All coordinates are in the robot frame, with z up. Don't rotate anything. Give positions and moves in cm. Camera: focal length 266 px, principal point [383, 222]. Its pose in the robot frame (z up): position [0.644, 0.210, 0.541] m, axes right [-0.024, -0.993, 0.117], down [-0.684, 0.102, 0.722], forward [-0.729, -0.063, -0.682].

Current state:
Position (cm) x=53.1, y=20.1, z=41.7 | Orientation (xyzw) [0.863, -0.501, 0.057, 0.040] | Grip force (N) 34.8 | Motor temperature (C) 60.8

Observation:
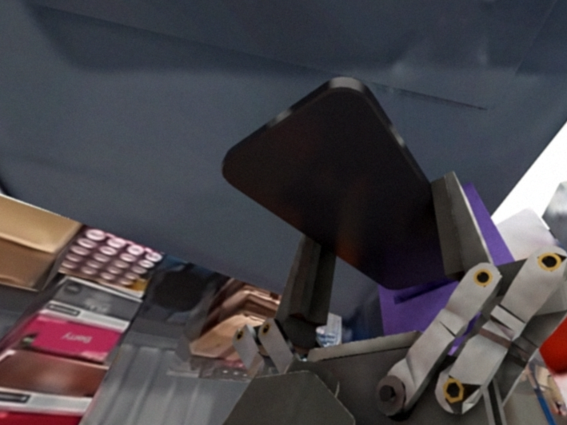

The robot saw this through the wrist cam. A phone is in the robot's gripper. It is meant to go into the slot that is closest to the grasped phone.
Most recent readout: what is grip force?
34.8 N

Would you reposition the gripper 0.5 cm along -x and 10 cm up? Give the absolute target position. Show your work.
Now at x=53.1, y=20.1, z=41.7
Move by x=-0.5, y=0.0, z=10.0
x: 53.1 - 0.5 = 52.6
y: 20.1 + 0.0 = 20.1
z: 41.7 + 10.0 = 51.7
Final answer: x=52.6, y=20.1, z=51.7
